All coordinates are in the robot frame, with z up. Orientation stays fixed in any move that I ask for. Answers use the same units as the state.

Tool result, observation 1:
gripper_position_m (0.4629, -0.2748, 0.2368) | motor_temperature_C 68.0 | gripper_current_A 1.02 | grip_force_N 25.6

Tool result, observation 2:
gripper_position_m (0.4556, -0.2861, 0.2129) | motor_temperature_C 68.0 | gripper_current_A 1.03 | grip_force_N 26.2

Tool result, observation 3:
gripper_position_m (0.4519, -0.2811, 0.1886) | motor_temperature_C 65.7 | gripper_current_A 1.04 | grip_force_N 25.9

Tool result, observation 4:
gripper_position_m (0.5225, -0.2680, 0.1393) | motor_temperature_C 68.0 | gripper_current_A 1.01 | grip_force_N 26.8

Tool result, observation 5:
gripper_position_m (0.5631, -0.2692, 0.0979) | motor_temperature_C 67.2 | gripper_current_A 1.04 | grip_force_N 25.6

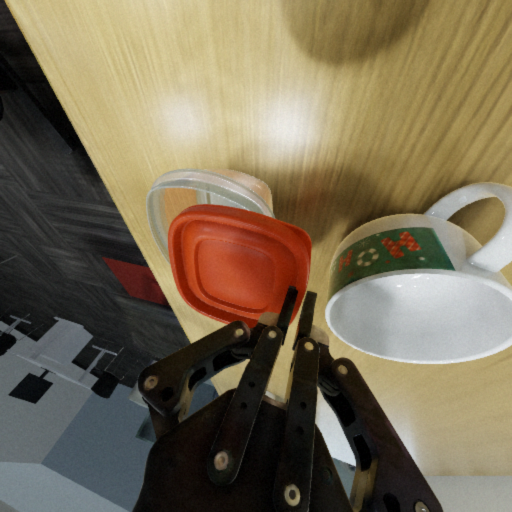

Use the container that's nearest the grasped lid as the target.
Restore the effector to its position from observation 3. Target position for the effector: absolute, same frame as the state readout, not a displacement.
(0.4519, -0.2811, 0.1886)

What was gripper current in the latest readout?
1.04 A
